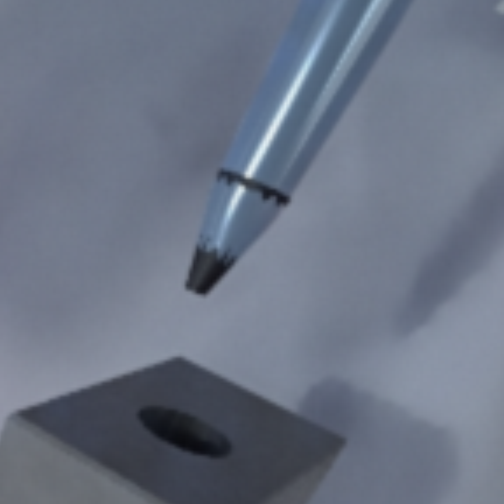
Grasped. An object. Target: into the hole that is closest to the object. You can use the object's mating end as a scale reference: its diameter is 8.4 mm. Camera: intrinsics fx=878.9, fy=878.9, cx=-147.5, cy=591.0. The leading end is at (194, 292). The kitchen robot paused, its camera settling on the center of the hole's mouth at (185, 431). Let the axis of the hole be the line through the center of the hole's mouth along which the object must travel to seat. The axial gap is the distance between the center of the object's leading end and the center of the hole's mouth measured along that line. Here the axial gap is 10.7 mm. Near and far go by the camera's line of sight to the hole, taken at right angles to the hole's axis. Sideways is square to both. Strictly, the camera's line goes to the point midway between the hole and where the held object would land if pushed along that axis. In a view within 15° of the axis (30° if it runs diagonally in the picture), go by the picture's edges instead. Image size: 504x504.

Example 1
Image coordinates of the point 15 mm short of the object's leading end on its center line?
(282, 132)
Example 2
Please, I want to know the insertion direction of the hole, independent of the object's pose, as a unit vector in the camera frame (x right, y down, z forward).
[-0.24, 0.77, 0.59]
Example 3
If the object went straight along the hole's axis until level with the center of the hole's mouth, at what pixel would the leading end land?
(147, 390)
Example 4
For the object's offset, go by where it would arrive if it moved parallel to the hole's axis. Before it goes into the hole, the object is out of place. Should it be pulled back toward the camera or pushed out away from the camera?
Pulled back
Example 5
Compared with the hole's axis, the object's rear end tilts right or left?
right
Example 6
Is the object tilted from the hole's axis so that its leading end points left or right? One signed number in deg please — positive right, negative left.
-3
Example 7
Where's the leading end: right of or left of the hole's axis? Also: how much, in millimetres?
5 mm left
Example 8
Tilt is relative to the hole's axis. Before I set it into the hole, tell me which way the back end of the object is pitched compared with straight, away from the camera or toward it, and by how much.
Away from the camera by 11°
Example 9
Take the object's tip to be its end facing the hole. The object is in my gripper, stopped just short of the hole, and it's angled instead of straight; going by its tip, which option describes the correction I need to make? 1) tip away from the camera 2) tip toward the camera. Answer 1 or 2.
1
